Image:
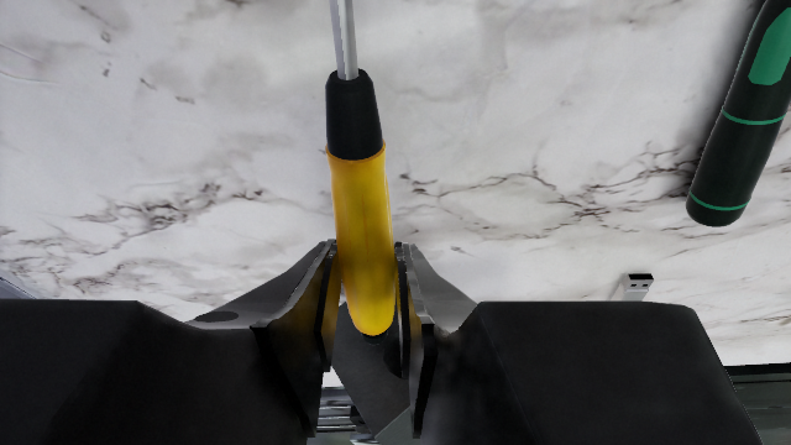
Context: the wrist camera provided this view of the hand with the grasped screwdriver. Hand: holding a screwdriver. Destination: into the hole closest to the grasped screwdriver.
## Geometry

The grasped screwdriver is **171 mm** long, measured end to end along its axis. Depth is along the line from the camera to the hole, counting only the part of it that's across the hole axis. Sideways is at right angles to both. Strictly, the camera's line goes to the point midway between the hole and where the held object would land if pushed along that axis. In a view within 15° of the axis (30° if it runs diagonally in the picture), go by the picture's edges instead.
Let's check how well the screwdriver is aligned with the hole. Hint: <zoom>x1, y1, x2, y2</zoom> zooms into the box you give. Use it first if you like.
<zoom>300, 205, 540, 445</zoom>
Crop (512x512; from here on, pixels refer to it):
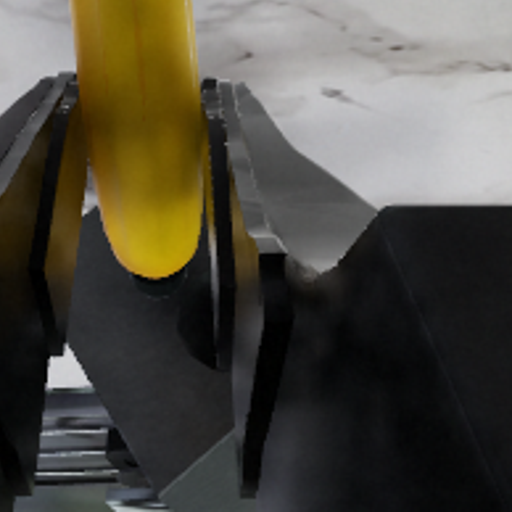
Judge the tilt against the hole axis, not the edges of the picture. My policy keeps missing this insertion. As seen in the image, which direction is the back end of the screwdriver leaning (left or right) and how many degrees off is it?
Right, 14.7 degrees
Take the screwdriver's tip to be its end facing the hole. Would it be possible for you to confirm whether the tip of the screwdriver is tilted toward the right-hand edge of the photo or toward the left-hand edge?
It is tilted toward the left-hand edge.
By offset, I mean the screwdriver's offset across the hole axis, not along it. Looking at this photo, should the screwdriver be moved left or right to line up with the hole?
It should be moved right.
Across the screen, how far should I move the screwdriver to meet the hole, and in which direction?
8.5 mm to the right
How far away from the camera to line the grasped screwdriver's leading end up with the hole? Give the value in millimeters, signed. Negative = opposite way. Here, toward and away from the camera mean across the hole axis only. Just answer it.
-14.6
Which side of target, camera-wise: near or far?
Far.
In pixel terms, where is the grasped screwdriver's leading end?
(159, 280)
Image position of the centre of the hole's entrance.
(231, 313)
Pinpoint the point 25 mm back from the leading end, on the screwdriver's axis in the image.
(152, 214)
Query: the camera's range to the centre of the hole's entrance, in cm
18.3 cm
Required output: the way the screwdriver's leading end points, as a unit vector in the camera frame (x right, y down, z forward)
[0.02, 0.71, 0.70]
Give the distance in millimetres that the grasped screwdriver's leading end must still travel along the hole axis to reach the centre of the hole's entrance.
3.2 mm
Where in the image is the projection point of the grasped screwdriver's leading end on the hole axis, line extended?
(227, 306)
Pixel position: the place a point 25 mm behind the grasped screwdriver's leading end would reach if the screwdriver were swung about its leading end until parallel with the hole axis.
(116, 220)
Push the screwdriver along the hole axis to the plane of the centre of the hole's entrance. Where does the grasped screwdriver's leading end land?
(164, 287)
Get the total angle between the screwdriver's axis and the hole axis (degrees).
16.3
